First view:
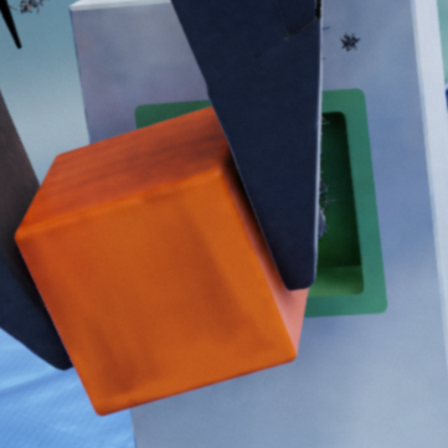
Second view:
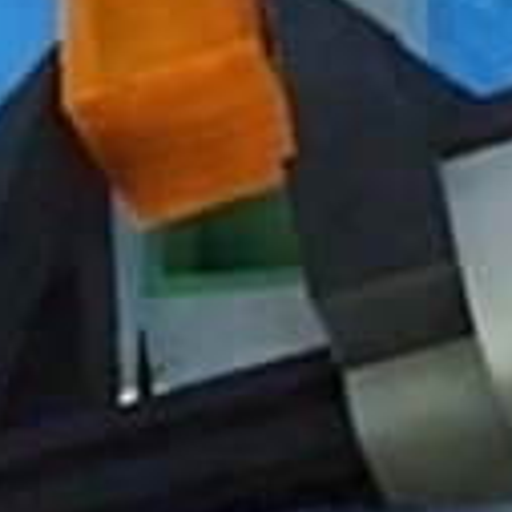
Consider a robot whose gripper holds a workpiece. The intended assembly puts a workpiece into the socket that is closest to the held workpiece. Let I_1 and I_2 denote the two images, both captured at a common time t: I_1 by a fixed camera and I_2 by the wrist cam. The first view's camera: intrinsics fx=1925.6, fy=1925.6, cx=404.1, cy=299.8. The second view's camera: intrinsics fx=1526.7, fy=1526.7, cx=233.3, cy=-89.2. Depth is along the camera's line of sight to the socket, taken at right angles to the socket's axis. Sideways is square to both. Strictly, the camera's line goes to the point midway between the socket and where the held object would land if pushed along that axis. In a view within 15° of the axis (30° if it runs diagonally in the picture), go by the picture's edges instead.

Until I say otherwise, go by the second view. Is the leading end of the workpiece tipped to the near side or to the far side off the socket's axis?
Near side
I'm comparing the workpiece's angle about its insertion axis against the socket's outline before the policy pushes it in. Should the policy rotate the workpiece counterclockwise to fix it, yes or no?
No.
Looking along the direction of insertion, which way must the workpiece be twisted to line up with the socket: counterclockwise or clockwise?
clockwise
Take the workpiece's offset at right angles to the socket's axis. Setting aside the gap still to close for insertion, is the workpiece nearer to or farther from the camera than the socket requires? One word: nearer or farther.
nearer
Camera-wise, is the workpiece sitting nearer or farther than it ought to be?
nearer
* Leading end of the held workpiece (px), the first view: [185, 213]
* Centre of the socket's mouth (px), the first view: [261, 210]
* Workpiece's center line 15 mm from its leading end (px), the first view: [168, 264]
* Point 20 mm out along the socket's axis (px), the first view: [231, 248]
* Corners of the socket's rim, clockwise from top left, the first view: [157, 125], [344, 111], [364, 293], [182, 304]
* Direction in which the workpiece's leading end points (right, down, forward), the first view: [0.03, -0.44, 0.90]
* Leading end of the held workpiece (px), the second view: [221, 133]
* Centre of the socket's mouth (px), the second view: [252, 191]
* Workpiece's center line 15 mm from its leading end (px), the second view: [182, 56]
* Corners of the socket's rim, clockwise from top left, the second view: [175, 126], [338, 109], [336, 264], [161, 278]
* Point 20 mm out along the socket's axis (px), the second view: [214, 120]
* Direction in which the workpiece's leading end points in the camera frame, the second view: [0.33, 0.74, 0.59]
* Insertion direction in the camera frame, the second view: [0.27, 0.63, 0.72]
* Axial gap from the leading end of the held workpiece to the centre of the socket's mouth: 27.1 mm
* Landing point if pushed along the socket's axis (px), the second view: [272, 230]
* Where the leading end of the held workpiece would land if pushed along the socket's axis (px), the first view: [231, 164]
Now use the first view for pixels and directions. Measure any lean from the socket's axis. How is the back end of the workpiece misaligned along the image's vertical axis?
Tilted down
